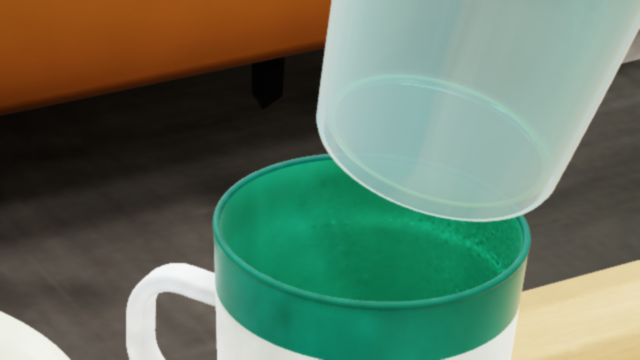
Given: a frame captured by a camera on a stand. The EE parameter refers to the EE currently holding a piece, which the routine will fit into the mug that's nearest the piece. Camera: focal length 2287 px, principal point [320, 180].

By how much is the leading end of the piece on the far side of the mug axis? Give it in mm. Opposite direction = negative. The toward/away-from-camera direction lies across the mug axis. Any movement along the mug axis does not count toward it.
-17
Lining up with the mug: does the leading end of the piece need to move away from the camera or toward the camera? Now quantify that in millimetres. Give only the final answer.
Away, 17 mm
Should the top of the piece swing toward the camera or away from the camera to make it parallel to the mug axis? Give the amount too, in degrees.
Away, 6°
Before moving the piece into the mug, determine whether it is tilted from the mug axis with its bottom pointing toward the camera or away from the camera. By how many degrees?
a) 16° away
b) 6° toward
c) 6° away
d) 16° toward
c
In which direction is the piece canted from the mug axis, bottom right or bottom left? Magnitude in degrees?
Left, 12°
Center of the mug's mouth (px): [371, 223]
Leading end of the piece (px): [435, 149]
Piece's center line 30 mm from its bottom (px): [472, 36]
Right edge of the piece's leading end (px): [554, 179]
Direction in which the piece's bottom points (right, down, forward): [-0.24, 0.80, 0.54]
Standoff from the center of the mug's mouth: 29 mm
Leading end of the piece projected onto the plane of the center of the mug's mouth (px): [426, 262]
